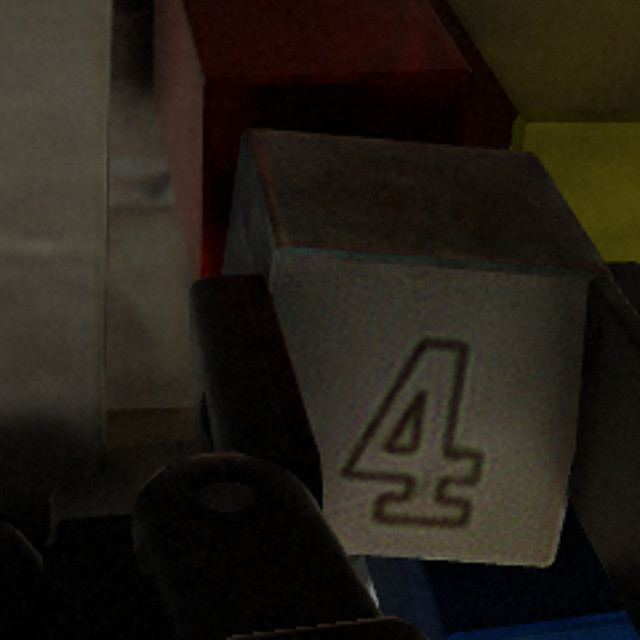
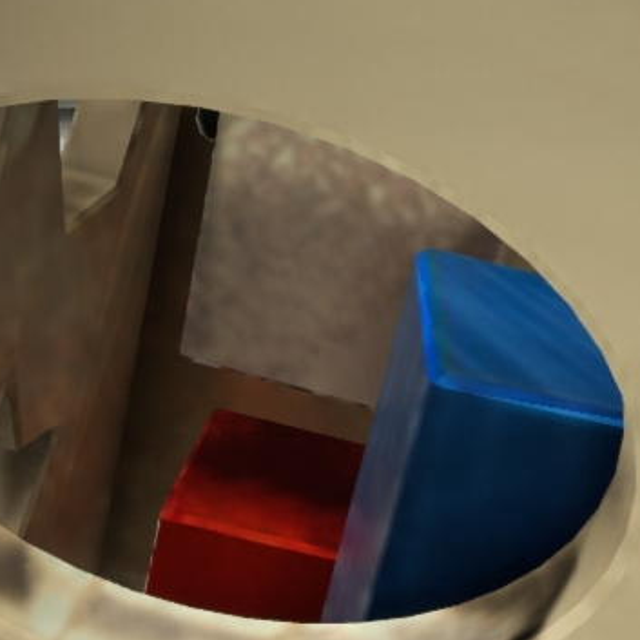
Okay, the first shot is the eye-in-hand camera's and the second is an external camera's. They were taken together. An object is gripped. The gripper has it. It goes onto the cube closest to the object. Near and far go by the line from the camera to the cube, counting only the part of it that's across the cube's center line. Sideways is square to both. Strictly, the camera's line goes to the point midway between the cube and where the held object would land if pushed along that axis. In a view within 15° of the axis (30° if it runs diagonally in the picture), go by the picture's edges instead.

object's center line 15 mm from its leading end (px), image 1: (395, 344)

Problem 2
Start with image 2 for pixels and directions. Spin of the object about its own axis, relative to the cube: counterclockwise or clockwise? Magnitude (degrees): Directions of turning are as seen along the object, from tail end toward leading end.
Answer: 6.8° clockwise

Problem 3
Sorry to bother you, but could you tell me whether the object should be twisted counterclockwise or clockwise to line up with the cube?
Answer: Counterclockwise
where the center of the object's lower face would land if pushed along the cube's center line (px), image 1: (337, 197)
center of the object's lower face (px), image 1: (367, 273)
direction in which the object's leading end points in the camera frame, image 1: [-0.04, -0.36, 0.93]
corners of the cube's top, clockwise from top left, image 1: (202, 79), (477, 69), (459, 309), (199, 320)
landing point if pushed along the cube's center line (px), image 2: (312, 483)
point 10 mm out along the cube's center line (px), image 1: (352, 242)
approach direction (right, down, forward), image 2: [-0.28, 0.89, 0.37]

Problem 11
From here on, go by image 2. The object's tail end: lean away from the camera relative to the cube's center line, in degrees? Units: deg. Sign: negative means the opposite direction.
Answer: +3.3

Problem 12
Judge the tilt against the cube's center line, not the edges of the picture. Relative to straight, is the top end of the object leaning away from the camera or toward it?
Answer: It leans 3.3 degrees away from the camera.
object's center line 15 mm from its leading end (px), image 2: (372, 229)
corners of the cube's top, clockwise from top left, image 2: (213, 403), (433, 459), (422, 575), (157, 512)

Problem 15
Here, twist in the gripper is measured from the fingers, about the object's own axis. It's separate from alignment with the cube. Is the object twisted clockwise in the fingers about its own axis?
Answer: yes
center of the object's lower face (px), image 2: (344, 356)
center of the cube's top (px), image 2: (309, 482)

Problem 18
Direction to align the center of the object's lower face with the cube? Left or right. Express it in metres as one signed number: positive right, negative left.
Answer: 0.000
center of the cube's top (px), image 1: (335, 198)
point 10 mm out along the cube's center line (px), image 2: (328, 408)
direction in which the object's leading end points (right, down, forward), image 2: [-0.25, 0.91, 0.32]
